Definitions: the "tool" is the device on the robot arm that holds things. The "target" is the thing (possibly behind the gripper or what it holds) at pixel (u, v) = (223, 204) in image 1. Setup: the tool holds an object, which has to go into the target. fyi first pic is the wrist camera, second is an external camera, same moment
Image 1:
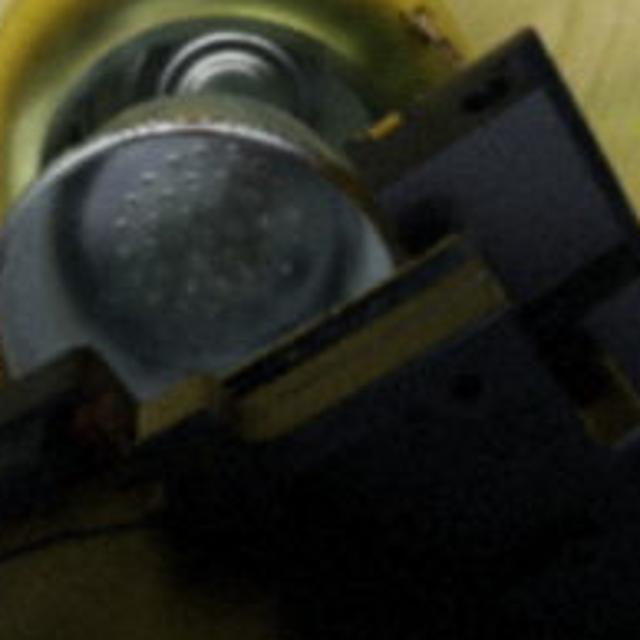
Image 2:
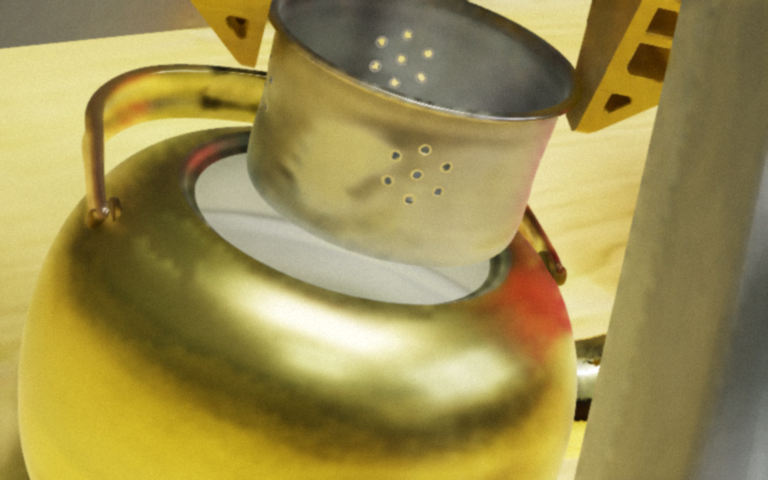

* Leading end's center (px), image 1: (206, 238)
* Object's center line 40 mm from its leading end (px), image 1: (197, 320)
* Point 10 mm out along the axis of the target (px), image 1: (221, 220)
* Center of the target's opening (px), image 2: (348, 214)
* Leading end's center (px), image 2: (377, 206)
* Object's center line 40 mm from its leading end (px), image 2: (422, 52)
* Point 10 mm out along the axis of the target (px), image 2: (359, 176)
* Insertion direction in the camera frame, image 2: [-0.26, 0.86, 0.43]
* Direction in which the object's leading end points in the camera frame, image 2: [-0.26, 0.86, 0.43]
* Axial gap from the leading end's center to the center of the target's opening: 2 mm
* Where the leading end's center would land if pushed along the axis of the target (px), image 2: (375, 212)
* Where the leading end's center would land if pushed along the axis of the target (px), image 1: (206, 235)
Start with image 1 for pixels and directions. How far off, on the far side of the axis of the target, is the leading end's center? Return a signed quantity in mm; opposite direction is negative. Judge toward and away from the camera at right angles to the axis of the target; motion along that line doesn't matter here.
+7
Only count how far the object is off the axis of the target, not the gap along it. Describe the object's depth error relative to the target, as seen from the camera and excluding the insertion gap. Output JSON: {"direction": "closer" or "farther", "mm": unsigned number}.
{"direction": "farther", "mm": 7}
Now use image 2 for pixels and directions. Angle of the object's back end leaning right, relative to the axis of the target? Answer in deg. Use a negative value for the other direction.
0
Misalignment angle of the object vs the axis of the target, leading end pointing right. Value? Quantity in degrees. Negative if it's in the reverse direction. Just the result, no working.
0
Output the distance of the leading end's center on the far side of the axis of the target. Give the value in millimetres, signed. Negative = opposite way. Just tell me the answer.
+5
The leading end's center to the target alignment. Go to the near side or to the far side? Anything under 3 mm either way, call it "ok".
Near side
